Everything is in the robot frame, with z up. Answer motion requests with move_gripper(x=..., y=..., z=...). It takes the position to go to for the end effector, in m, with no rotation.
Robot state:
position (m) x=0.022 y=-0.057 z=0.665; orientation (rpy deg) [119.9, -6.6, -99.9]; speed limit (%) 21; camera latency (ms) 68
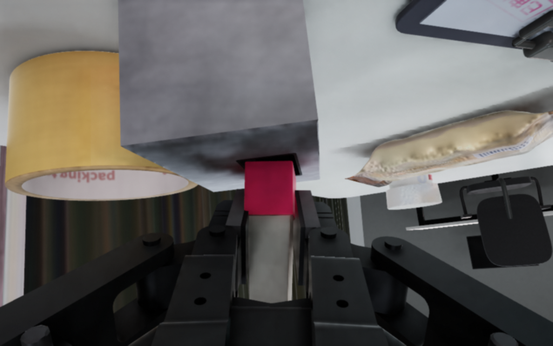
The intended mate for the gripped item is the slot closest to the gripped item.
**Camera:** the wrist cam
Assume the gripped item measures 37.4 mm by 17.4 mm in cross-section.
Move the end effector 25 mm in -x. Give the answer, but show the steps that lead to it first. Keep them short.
Now at x=0.022 y=-0.057 z=0.665
Move by x=-0.025 y=0.000 z=0.000
x: 0.022 - 0.025 = -0.003
y: -0.057 + 0.000 = -0.057
z: 0.665 + 0.000 = 0.665
=> move_gripper(x=-0.003, y=-0.057, z=0.665)
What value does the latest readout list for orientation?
[119.9, -6.6, -99.9]
